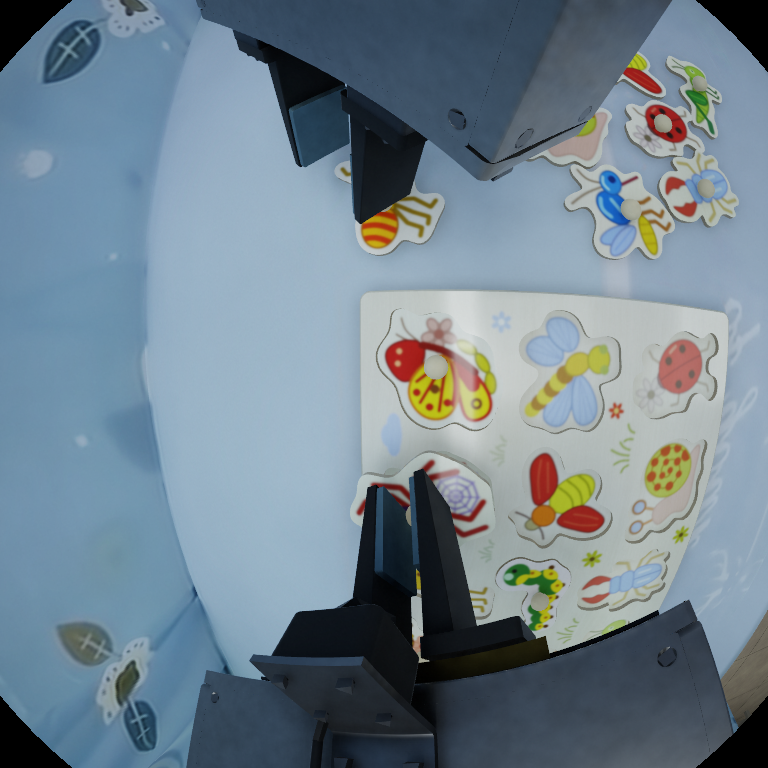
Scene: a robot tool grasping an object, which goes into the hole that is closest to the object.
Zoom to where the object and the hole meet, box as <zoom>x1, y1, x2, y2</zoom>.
<zoom>330, 310, 610, 590</zoom>
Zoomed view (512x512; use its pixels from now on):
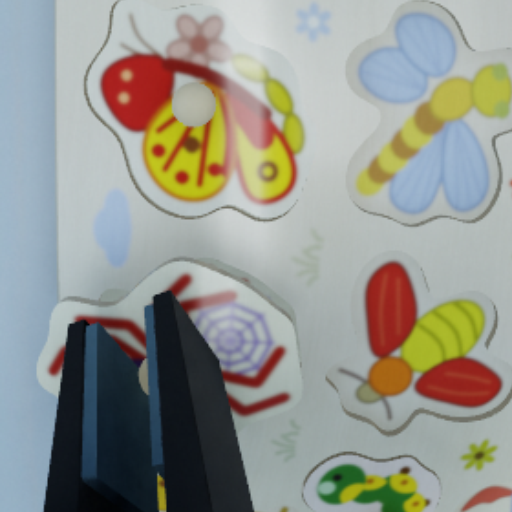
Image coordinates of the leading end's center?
x=168, y=372
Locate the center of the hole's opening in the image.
x=190, y=351
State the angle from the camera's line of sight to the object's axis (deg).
29 deg
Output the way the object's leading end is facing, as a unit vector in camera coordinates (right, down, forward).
[0.24, -0.12, 0.96]
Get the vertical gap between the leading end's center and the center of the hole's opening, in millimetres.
35.7 mm
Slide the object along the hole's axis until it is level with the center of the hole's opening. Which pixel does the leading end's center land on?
x=186, y=317
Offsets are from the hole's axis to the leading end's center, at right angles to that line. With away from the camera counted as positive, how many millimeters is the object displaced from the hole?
-11.4 mm
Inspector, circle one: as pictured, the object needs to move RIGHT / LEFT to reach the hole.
Right
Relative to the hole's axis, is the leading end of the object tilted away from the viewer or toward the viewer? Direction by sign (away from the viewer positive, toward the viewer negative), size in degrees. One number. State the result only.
1
